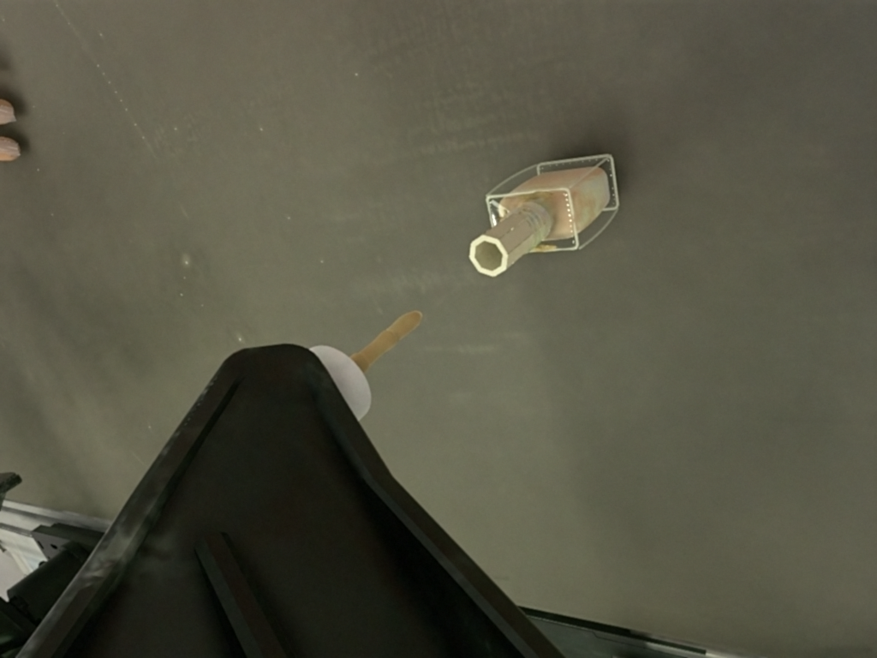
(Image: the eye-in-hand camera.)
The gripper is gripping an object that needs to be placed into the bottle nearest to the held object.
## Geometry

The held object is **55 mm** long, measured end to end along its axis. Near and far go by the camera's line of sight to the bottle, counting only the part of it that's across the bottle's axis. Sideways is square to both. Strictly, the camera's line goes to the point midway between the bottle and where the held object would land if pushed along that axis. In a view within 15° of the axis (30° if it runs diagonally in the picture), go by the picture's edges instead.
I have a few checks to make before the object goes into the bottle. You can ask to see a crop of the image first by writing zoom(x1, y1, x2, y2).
zoom(240, 120, 560, 440)
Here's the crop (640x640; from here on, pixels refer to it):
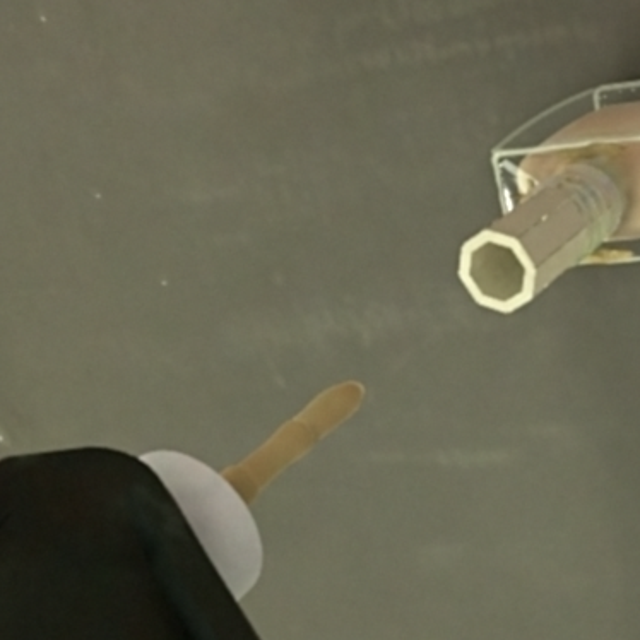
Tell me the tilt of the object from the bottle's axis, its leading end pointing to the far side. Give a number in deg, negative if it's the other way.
0
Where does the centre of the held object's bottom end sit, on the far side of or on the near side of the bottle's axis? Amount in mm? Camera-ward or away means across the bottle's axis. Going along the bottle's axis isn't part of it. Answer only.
5 mm to the near side
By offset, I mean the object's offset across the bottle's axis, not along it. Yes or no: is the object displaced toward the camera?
Yes
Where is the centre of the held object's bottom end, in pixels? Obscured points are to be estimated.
(354, 388)
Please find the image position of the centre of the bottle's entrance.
(497, 271)
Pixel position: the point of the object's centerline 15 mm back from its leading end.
(271, 458)
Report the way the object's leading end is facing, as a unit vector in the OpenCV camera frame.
[0.50, -0.46, 0.74]
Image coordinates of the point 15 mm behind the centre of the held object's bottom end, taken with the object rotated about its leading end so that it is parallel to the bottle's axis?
(269, 456)
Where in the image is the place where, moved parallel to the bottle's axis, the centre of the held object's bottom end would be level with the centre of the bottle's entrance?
(521, 255)
